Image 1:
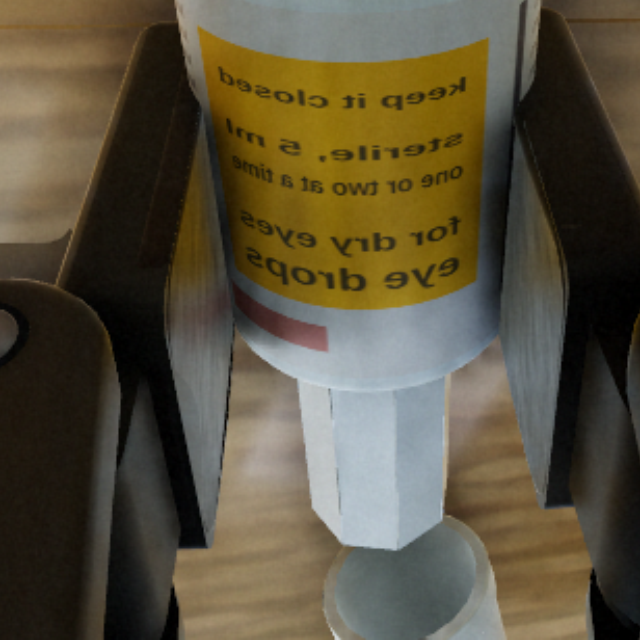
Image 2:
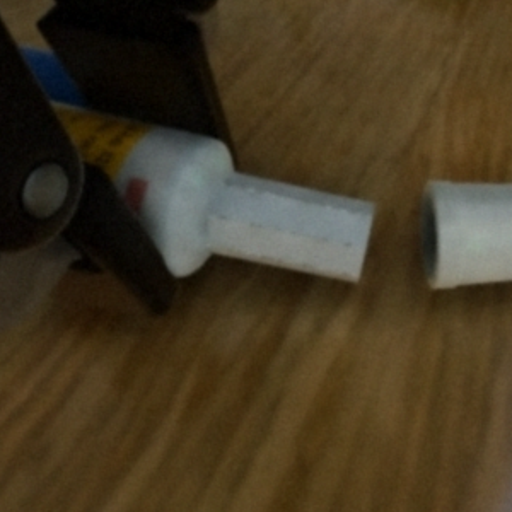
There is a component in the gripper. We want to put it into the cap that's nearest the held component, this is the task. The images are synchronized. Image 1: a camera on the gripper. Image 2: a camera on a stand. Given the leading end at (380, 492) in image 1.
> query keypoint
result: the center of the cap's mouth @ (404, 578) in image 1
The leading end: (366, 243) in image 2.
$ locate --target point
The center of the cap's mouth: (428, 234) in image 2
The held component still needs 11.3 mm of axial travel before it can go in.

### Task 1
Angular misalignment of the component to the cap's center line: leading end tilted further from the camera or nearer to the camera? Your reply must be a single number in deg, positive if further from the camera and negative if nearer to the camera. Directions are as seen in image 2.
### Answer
0
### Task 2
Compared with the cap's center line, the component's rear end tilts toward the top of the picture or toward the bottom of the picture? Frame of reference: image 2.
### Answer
up
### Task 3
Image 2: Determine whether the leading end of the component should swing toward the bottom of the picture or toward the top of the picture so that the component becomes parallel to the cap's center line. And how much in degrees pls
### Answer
up, 14°
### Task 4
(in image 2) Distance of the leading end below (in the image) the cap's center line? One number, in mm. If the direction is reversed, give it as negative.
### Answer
1.1
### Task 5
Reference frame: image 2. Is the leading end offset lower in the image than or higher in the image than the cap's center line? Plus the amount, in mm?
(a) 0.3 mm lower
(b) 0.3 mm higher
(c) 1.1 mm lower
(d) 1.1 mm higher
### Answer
c
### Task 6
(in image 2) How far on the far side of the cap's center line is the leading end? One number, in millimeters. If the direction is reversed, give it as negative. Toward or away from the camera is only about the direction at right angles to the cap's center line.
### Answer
2.7
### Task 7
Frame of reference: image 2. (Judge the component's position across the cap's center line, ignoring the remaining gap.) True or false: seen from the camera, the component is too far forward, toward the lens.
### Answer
False
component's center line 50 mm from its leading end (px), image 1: (364, 91)
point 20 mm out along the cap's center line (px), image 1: (358, 457)
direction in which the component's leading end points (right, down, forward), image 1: [-0.01, 0.76, 0.65]
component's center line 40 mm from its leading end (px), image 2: (147, 195)
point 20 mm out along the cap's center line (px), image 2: (317, 238)
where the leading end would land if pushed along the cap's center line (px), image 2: (426, 240)
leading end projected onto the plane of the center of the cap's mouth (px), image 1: (405, 557)
